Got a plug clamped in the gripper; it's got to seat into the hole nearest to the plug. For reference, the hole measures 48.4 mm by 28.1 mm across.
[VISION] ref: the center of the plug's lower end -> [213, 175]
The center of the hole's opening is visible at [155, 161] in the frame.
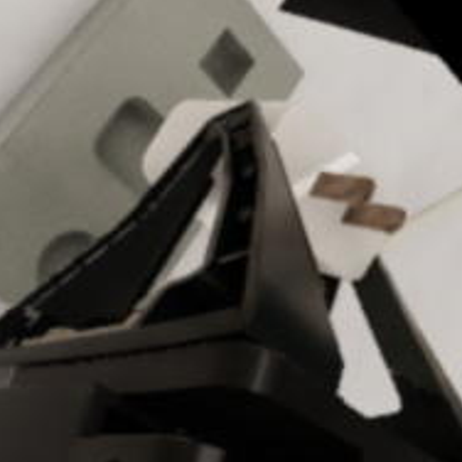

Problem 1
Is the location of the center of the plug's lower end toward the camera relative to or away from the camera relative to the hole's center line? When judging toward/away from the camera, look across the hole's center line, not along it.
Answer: Toward

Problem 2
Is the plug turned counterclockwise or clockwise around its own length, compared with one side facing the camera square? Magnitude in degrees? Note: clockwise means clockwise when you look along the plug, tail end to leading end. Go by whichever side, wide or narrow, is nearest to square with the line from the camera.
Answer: Clockwise, 23.0°

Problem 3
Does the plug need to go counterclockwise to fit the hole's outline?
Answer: No

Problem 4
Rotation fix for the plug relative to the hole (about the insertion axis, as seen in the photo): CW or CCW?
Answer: CW

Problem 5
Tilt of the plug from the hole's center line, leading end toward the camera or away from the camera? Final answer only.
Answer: Away

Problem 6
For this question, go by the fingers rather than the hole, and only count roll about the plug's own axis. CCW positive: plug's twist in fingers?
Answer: +5.1°

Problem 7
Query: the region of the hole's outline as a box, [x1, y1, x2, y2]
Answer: [85, 87, 216, 230]

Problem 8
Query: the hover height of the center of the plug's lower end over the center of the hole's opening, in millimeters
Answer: 46 mm

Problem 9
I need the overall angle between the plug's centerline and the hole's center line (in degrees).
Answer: 2.7°
